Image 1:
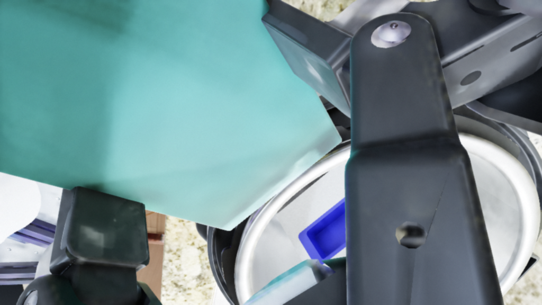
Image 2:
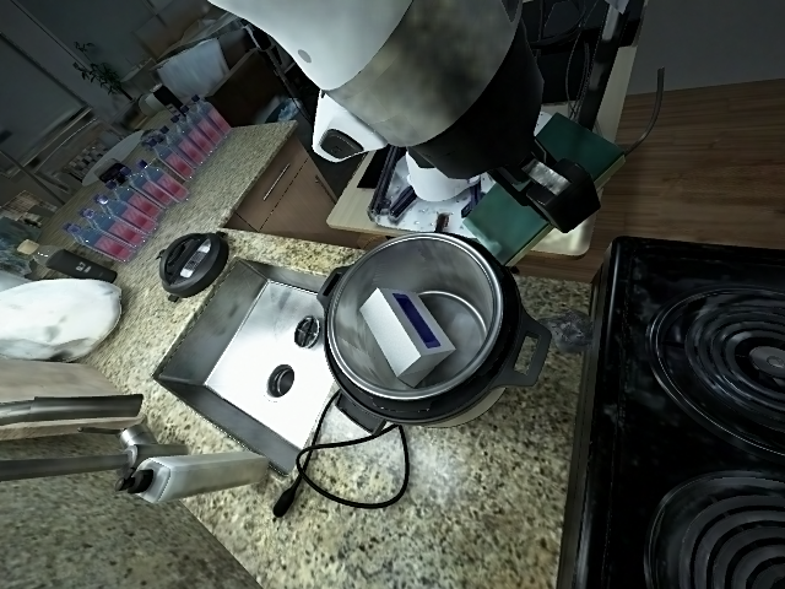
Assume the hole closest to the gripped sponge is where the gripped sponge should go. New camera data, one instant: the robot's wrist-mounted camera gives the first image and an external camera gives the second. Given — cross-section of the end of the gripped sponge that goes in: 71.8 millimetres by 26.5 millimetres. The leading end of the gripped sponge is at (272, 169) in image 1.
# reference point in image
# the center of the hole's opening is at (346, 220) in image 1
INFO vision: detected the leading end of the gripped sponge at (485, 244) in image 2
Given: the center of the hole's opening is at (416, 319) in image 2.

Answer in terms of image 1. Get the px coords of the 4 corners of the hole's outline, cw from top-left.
(305, 232), (369, 182), (392, 206), (322, 259)
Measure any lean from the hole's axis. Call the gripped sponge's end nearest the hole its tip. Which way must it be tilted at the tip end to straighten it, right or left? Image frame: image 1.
right
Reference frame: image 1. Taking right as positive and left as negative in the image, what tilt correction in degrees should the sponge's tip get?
3°
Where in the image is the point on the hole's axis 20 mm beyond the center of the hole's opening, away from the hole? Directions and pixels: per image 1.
(339, 214)
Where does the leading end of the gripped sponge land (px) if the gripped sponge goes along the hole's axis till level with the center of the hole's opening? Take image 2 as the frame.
(414, 316)
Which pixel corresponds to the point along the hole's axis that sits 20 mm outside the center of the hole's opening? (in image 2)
(426, 309)
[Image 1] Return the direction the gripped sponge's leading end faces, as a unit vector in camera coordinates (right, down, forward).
[0.43, 0.38, 0.82]
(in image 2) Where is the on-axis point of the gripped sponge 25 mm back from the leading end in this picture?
(502, 227)
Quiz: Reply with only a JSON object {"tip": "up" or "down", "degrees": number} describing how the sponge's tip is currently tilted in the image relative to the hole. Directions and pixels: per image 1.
{"tip": "up", "degrees": 4}
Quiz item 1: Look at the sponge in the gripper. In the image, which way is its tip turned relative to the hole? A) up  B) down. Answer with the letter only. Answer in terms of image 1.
A
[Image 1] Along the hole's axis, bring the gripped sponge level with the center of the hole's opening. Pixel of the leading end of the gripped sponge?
(342, 224)
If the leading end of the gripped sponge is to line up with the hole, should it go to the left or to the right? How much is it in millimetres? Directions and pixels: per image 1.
4 mm right
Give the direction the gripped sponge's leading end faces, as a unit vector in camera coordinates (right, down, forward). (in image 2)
[-0.55, 0.66, 0.51]
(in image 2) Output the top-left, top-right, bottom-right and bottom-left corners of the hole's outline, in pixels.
(395, 297), (408, 298), (437, 341), (425, 342)
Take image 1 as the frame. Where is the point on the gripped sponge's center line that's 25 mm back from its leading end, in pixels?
(248, 150)
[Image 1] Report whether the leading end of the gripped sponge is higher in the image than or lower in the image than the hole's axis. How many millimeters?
3 mm lower
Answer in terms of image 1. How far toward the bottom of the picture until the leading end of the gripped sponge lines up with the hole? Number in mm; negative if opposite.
-3
